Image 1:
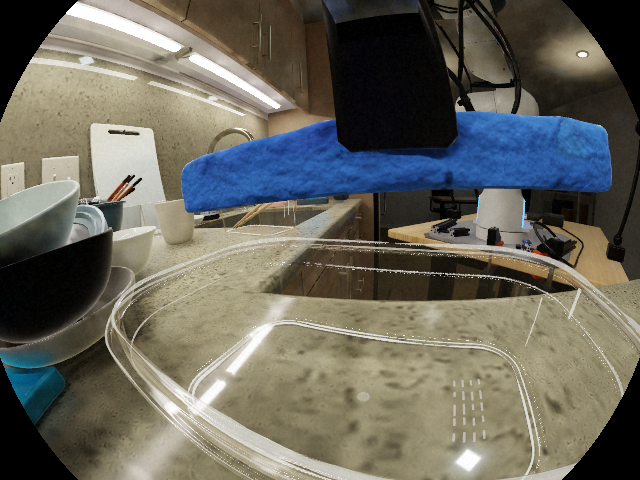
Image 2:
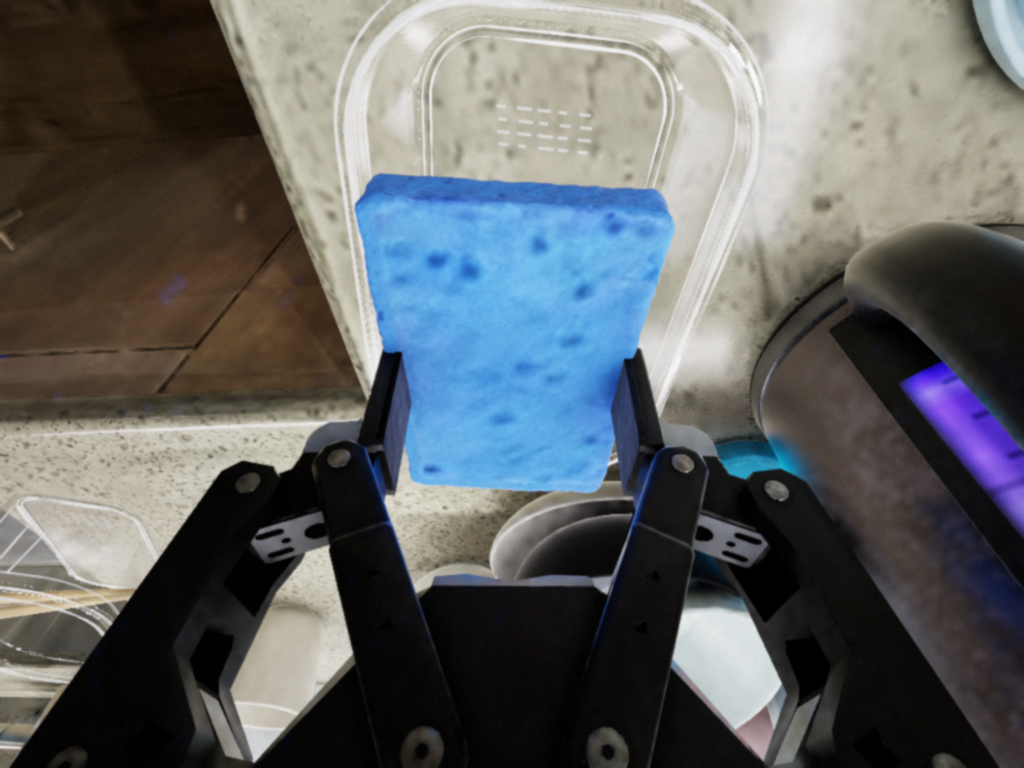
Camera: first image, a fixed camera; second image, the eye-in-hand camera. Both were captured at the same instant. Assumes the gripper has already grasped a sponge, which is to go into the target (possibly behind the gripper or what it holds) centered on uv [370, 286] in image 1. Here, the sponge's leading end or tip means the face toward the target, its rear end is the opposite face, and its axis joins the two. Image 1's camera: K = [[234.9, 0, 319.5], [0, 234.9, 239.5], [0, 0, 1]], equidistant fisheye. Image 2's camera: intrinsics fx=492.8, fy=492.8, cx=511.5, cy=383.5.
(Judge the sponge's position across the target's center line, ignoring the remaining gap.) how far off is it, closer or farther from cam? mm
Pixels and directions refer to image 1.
farther, 5.2 mm
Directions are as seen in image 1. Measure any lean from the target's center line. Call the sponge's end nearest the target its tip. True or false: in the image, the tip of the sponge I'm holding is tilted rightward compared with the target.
True
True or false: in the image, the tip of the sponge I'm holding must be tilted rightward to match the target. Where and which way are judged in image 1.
False
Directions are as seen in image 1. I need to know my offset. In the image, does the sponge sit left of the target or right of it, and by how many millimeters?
Right of it, 8.1 mm
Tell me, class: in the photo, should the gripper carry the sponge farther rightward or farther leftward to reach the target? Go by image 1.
It should carry it farther leftward.
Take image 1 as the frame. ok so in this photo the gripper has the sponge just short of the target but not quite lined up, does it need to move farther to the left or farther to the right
farther to the left
